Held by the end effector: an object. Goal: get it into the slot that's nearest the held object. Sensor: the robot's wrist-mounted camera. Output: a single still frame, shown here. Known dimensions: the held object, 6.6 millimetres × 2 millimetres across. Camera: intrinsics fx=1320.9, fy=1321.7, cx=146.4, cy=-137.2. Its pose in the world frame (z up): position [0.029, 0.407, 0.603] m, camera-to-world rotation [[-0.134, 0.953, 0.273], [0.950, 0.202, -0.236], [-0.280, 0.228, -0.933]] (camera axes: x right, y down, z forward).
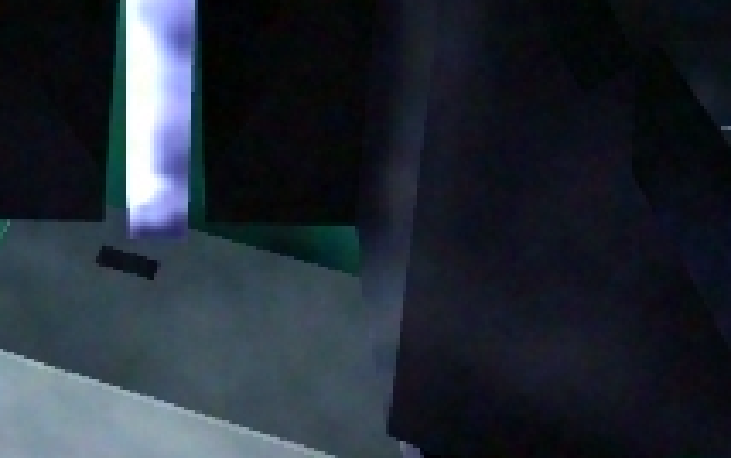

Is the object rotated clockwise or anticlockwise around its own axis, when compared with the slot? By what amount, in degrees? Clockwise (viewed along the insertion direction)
anticlockwise, 16°
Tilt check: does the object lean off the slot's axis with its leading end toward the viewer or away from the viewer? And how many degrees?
0°
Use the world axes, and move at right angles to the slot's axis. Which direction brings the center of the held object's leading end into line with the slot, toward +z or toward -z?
-z
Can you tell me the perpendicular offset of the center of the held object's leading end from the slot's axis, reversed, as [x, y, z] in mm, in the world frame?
[-1.0, -4.4, -2.4]
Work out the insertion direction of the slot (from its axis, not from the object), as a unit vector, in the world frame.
[0.93, 0.00, -0.37]
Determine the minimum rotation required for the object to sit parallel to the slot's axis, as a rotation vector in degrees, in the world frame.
[0, 0, -1]
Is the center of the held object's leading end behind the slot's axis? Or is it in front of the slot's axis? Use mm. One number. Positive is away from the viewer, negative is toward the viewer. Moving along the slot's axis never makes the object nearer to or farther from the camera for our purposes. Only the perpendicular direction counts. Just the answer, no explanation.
-4
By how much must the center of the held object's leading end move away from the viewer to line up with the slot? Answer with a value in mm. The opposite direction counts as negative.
4
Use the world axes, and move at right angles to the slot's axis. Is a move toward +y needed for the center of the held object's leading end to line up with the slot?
no
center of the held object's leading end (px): x=158, y=232
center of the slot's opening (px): x=127, y=262
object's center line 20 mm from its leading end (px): x=159, y=110
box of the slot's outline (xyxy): [94, 245, 159, 280]
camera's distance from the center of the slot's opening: 16.8 cm
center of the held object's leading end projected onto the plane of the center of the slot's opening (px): x=155, y=290
